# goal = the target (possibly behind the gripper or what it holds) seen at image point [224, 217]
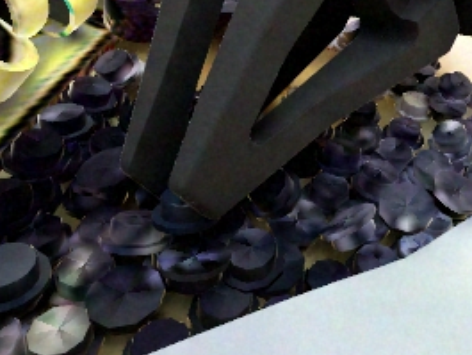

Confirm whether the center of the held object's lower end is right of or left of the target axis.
left

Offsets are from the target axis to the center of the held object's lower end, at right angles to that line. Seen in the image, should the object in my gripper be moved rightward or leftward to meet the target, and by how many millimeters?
Rightward, 7 mm

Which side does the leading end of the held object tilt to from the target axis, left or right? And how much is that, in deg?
3° right

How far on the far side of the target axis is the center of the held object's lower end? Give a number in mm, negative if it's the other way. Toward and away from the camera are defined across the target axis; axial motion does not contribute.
-5
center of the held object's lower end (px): [187, 216]
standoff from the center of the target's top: 6 mm
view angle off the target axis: 44°

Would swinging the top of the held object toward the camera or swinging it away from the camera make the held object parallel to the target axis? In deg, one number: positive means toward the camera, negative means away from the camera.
17

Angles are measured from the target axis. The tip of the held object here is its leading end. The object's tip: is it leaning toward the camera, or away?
toward
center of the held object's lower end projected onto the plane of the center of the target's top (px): [186, 238]
